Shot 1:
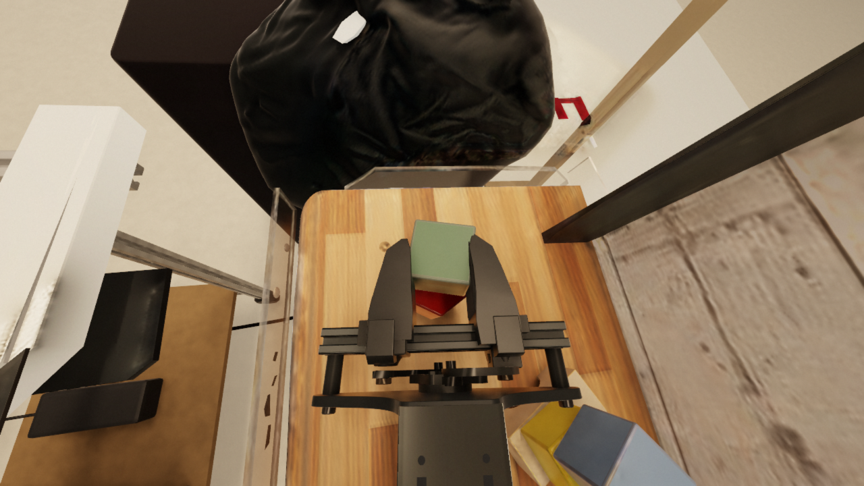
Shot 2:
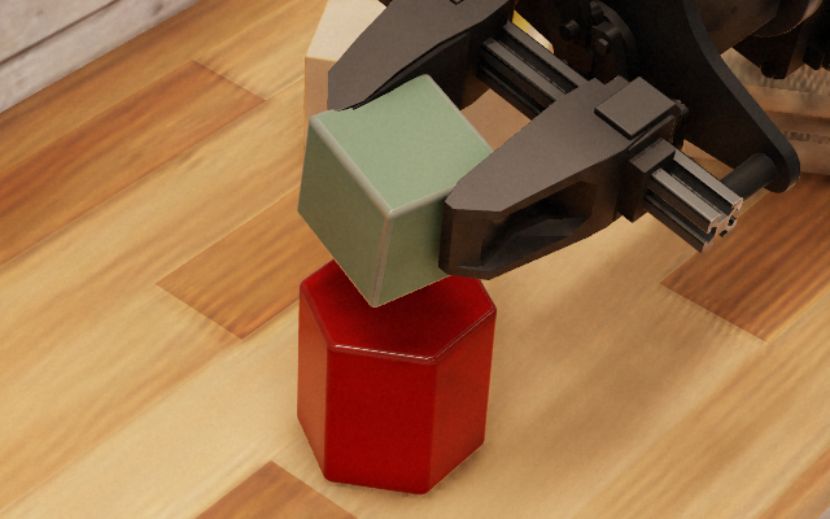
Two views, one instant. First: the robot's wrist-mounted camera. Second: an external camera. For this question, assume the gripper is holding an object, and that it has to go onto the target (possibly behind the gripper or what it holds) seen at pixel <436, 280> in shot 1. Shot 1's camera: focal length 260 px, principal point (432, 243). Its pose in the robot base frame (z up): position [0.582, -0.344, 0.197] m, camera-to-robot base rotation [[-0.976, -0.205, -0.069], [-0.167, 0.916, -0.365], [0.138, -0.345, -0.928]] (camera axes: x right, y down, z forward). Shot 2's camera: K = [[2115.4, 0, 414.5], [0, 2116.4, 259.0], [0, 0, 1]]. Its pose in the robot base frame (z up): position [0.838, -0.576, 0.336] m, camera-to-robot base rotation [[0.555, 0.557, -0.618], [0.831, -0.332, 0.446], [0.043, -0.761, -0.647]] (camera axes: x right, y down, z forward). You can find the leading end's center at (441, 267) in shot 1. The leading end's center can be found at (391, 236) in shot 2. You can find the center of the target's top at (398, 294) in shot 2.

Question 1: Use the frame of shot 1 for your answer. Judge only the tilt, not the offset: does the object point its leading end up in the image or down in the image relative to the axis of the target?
Down
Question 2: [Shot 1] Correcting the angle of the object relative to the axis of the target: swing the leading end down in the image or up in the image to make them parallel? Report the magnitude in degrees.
Up, 2°
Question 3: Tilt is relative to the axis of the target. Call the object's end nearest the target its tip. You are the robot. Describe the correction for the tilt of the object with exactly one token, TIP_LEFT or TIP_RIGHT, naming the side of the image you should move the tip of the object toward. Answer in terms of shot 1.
TIP_LEFT
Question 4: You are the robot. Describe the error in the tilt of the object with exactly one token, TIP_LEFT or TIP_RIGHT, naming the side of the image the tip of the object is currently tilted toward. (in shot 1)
TIP_RIGHT
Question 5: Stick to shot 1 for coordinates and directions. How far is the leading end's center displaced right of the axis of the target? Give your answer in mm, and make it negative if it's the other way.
0
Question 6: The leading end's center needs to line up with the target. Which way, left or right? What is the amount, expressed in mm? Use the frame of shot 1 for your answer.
0 mm
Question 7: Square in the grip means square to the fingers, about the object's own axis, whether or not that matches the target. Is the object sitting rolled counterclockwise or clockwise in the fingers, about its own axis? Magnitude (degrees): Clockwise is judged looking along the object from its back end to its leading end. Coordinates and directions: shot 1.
Clockwise, 10°
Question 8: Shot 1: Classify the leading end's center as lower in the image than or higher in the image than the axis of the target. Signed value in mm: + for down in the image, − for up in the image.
-3
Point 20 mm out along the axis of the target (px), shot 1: (442, 272)
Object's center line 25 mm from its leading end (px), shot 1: (440, 251)
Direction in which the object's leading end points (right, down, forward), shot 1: [0.04, 0.38, 0.92]
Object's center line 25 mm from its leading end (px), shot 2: (408, 153)
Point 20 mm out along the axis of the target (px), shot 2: (402, 221)
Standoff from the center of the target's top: 18 mm
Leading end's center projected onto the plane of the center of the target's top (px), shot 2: (388, 302)
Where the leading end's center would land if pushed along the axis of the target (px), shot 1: (436, 274)
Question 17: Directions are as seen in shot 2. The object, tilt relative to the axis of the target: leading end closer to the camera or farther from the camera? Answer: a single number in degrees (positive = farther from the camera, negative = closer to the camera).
9
